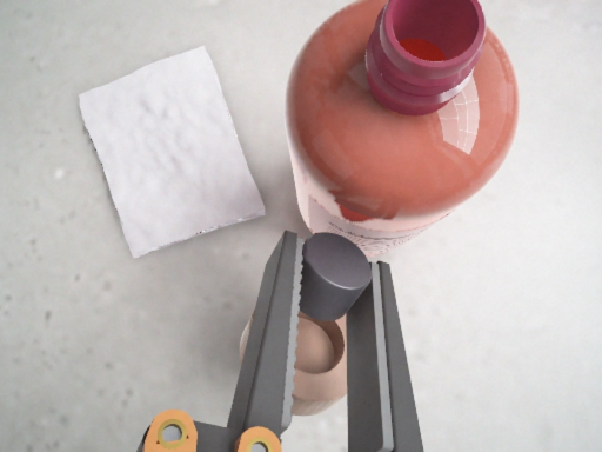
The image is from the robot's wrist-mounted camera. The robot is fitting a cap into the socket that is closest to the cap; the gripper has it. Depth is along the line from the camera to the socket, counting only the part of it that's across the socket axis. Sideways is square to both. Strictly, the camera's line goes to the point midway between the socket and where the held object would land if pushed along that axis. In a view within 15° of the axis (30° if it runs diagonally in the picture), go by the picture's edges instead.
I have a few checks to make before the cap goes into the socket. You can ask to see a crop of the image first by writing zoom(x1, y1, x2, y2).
zoom(190, 200, 400, 410)
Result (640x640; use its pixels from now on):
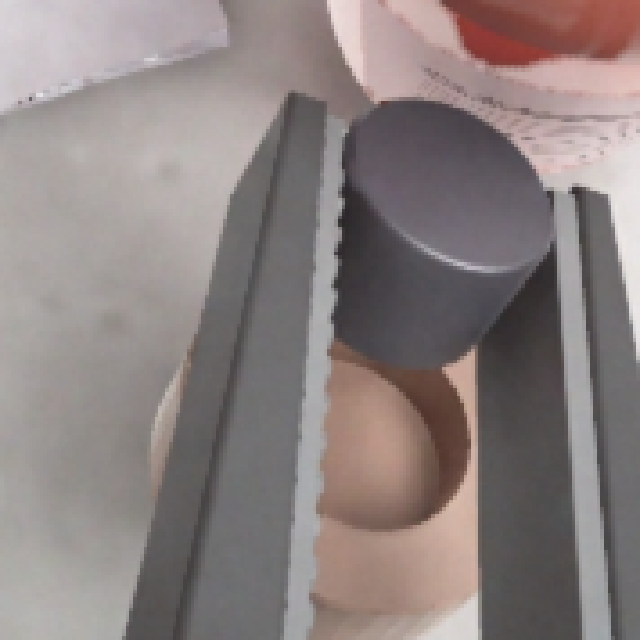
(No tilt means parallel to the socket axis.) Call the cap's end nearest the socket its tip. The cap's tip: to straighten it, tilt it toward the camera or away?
Away, by 8°.
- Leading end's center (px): [386, 278]
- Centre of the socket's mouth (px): [366, 420]
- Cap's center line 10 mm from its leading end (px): [422, 226]
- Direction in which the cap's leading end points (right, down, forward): [-0.39, 0.69, 0.61]
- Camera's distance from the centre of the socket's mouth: 18.8 cm
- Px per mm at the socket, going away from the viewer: 6.4
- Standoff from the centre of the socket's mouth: 26.1 mm
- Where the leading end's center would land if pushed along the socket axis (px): [318, 381]
